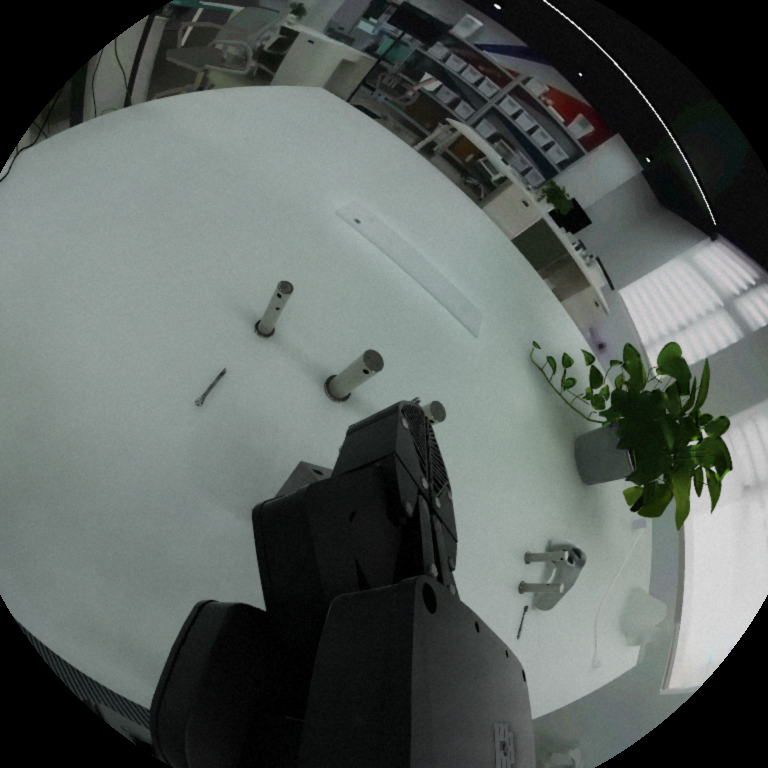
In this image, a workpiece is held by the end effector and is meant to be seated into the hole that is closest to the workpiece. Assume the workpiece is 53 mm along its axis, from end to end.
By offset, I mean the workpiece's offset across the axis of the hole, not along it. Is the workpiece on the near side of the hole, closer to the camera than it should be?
Yes

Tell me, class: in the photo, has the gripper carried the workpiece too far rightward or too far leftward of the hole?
It has carried it too far rightward.

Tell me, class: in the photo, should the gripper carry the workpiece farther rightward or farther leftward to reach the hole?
It should carry it farther leftward.

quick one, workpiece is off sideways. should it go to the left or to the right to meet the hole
to the left

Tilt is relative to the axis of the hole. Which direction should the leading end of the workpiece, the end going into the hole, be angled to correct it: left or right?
right

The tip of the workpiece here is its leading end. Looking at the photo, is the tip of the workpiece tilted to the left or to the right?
To the left.
